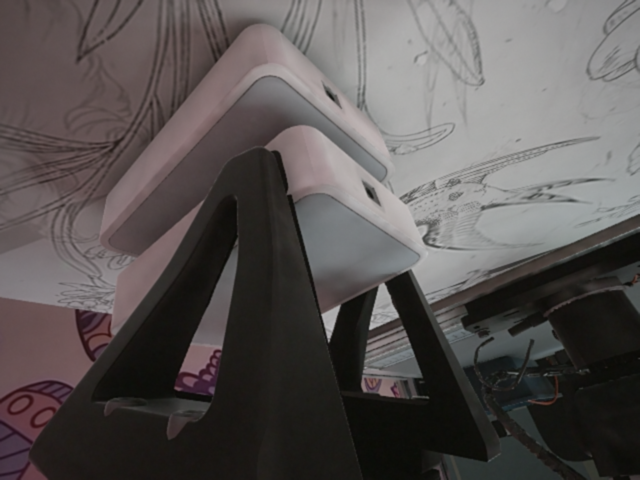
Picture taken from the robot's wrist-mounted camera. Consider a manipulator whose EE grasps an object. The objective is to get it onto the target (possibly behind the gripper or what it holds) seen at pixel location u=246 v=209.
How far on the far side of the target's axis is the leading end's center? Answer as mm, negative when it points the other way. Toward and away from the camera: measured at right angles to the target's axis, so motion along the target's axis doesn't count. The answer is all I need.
9.8

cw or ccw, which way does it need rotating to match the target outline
ccw

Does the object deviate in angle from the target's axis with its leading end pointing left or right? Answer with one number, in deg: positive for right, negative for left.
-1.1

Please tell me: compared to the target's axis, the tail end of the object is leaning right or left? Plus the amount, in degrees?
1.1 degrees right

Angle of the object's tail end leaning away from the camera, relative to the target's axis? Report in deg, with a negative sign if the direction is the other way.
0.2

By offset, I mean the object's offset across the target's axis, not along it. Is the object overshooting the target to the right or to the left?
right

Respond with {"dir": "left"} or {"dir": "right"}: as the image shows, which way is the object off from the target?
{"dir": "right"}
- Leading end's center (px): (263, 243)
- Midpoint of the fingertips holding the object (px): (331, 212)
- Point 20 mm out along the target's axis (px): (251, 255)
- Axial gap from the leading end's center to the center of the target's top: 9.4 mm
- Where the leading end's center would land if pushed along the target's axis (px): (260, 224)
